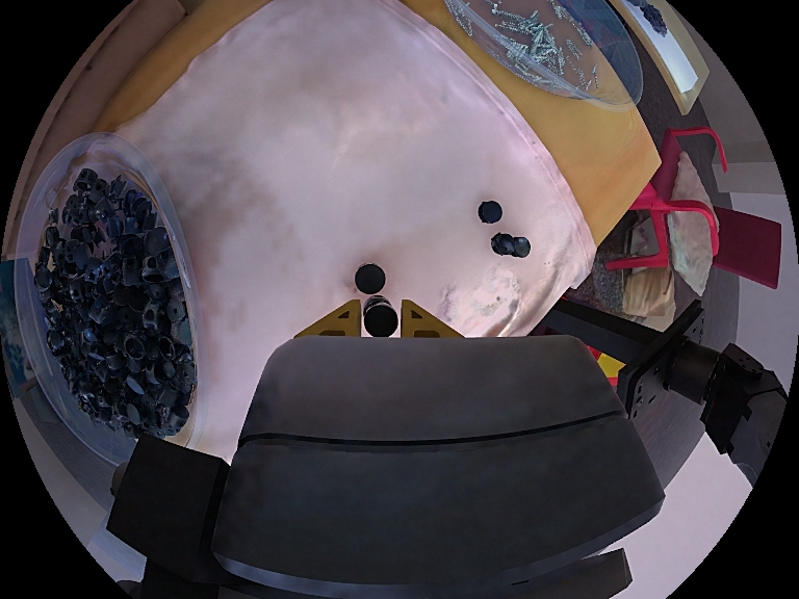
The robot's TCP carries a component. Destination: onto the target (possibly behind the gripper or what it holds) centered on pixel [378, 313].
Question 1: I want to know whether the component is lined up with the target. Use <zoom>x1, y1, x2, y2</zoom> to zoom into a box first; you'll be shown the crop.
<zoom>320, 240, 430, 350</zoom>
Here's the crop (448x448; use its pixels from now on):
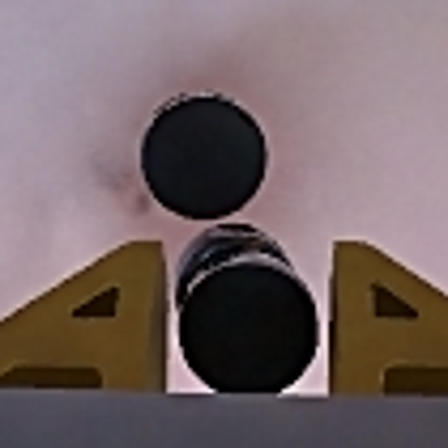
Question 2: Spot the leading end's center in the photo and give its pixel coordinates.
(247, 316)
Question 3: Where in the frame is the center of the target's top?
(238, 297)
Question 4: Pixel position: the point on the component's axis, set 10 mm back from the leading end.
(248, 332)
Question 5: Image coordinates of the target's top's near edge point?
(216, 239)
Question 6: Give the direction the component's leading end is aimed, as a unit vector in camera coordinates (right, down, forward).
[-0.08, -0.13, 0.99]
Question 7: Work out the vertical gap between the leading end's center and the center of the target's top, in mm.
8.6
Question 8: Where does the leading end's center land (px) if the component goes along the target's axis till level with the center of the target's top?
(240, 298)
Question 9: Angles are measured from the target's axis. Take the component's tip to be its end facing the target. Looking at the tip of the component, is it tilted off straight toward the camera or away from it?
Away
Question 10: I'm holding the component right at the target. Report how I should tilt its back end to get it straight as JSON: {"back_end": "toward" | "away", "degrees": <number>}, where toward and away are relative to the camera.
{"back_end": "away", "degrees": 6}
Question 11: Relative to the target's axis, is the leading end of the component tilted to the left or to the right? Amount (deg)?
3° right
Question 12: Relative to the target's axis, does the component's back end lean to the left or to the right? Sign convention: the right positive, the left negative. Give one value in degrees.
-3
